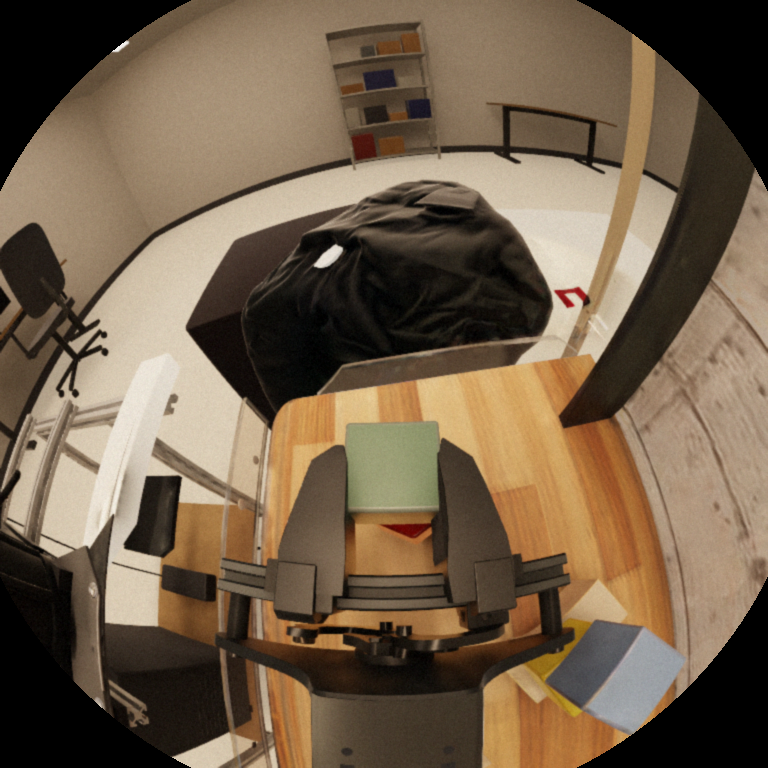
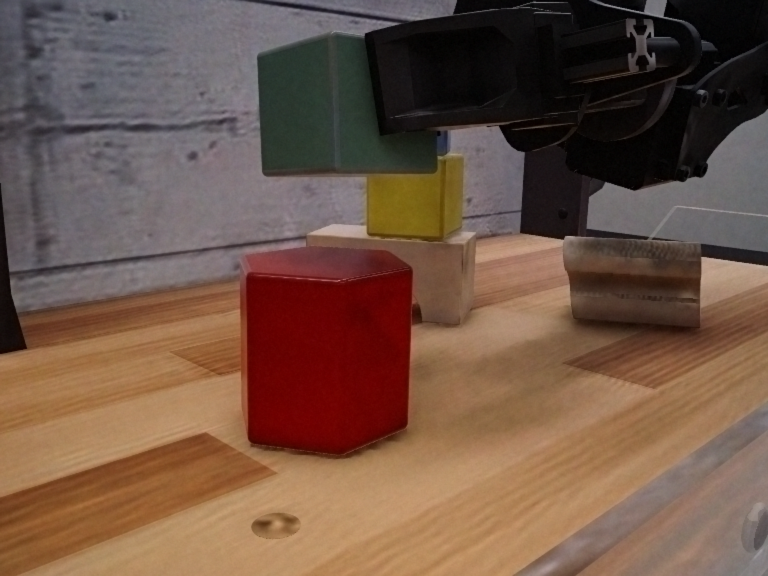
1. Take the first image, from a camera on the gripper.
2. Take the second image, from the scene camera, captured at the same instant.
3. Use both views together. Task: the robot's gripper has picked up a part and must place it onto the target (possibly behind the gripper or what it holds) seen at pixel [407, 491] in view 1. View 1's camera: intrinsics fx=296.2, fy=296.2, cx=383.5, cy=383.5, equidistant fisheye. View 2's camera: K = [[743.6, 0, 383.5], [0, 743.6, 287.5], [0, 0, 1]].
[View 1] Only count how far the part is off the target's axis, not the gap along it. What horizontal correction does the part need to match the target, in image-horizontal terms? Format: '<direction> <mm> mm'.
right 5.0 mm
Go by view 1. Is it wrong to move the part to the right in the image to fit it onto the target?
No
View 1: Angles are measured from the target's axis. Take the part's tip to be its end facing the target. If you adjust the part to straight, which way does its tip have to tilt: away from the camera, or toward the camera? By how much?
Toward the camera, 4 degrees
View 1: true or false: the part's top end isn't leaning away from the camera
true
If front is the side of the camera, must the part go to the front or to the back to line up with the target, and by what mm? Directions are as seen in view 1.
To the back, 2.4 mm.
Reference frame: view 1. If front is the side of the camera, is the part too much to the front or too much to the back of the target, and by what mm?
Too much to the front, 2.4 mm.
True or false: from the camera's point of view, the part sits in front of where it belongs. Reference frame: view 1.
True
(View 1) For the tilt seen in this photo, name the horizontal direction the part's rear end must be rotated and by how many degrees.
Left, 4°
